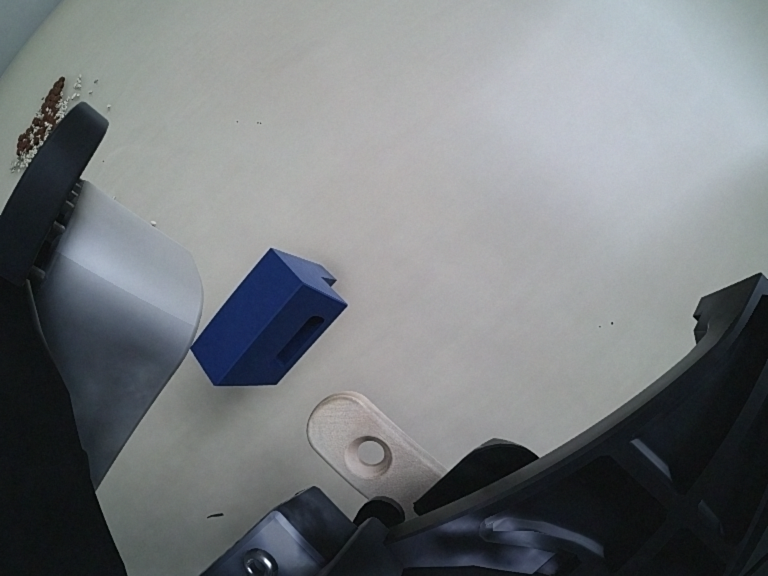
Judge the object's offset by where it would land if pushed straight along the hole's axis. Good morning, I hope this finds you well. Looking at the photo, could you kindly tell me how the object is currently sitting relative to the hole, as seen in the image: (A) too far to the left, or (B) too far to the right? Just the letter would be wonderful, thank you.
A

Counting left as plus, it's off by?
7.5 mm

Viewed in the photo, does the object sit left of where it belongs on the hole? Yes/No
Yes

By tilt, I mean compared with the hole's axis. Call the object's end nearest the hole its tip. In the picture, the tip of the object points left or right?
left

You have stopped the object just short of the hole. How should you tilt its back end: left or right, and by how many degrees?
Left, 3.4°

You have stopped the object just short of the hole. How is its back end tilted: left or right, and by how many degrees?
Right, 3.4°

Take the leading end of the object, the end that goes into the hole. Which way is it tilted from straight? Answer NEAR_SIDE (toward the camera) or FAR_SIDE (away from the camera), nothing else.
NEAR_SIDE
